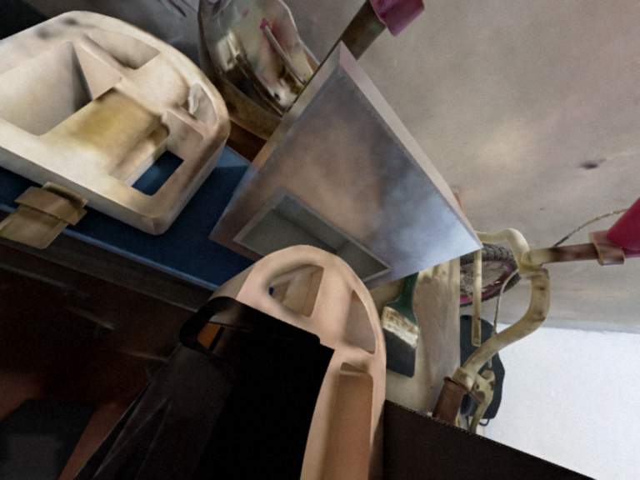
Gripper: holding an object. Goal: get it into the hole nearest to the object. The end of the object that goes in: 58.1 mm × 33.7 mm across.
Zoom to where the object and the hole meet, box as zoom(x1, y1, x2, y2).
zoom(150, 100, 450, 400)
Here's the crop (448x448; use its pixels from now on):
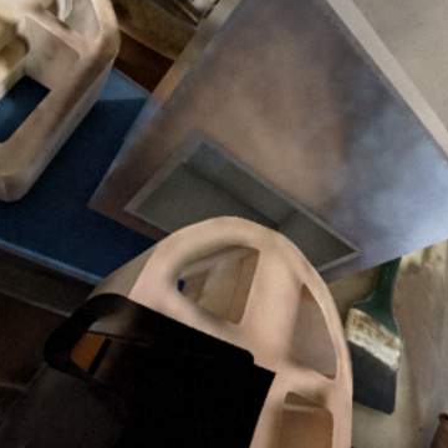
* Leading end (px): (246, 256)
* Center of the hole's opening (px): (249, 232)
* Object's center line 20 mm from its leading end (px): (226, 322)
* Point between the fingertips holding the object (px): (194, 404)
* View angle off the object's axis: 59.2°
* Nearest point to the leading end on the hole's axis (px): (246, 257)
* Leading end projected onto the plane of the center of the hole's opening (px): (249, 230)

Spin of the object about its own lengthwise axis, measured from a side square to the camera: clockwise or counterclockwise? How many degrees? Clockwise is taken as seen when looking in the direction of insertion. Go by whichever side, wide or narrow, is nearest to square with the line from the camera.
Clockwise, 32.2°
